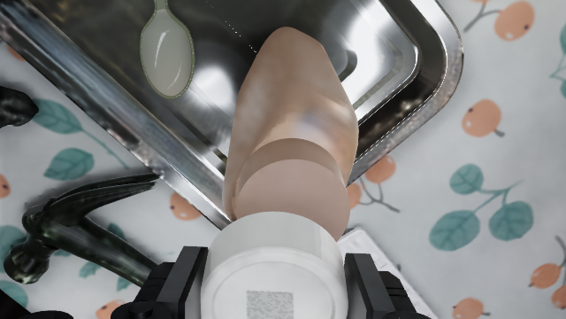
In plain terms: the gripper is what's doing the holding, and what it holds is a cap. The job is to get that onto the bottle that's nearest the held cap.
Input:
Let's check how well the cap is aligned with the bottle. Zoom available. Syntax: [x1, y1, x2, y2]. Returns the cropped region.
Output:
[150, 69, 400, 319]
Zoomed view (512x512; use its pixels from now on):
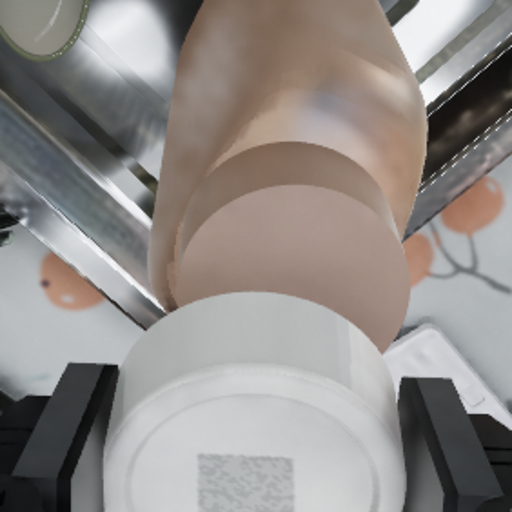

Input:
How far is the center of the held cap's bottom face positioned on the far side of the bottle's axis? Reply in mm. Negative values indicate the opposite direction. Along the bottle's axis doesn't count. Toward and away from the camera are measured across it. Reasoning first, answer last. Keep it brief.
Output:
Leading end at (254, 409), bottle at (293, 293)
Gap along the axis ≈ 16.3 mm
Pushed straight on, it lands at (252, 350)
Its miss has a component of 53.9 px away from the camera
Scale that way ≈ 5.5 px/mm
Offset = 53.9 / 5.5 = 9.8 mm
Final answer: 9.8

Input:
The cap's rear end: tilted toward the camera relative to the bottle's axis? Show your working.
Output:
Leading end at (254, 409)
10 mm back along its center line: (253, 455)
If it were straight, that would be at (256, 452)
The difference has a component of 3.6 px away from the camera
At about 5.96 px/mm, that's 3.6 / 5.96 = 0.6 mm
Its rear end leans asin(0.6 / 10) = 3° that way, so its leading end points toward the camera
Final answer: no

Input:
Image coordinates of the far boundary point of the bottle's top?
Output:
(299, 393)

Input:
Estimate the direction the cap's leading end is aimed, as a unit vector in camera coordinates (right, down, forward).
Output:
[0.00, -0.45, 0.89]
